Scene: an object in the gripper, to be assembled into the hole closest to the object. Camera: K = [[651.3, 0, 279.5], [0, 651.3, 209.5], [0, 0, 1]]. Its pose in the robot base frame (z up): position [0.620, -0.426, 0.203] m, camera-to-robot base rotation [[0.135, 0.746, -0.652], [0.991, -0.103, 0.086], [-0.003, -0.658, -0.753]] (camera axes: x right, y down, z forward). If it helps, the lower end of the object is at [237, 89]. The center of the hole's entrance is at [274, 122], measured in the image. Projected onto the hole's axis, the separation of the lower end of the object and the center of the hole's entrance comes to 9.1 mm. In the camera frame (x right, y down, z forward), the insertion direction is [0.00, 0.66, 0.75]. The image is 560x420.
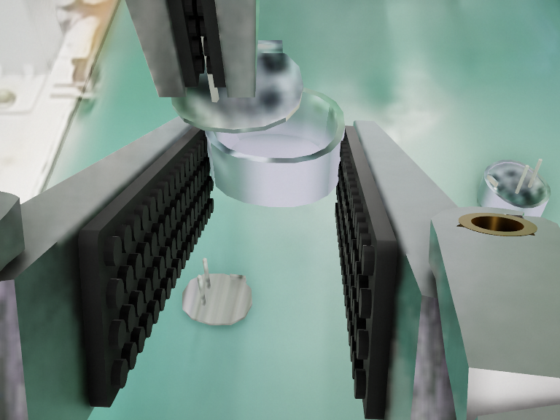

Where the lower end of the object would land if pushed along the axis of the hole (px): [239, 127]

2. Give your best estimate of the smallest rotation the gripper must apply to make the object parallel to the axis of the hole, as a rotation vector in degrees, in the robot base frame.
[-3, -10, 0]

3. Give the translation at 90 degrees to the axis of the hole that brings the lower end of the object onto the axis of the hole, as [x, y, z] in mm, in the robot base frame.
[-0.5, 6.9, 0.0]

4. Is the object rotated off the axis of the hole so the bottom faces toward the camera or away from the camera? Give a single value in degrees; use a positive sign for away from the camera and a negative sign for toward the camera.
10

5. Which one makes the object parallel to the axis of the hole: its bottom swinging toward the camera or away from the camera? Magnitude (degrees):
Toward, 10°

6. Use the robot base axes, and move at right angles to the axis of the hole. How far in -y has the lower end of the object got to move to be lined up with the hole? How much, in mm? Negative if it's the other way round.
-6.9

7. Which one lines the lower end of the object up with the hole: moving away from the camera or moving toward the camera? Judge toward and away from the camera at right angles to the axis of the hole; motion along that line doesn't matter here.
Away

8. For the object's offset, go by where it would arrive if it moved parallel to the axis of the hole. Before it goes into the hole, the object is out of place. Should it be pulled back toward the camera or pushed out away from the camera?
Pushed out

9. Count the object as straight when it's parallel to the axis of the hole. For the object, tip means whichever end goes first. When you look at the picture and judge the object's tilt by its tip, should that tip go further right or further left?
The tip should go further left.

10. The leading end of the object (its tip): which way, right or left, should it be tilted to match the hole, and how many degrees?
Left, 2°

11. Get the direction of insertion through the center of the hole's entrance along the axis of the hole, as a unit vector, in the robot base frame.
[0.00, 0.00, -1.00]

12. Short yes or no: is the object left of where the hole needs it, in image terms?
Yes

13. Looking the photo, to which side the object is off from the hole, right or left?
Left
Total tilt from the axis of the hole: 11°
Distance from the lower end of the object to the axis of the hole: 6.9 mm
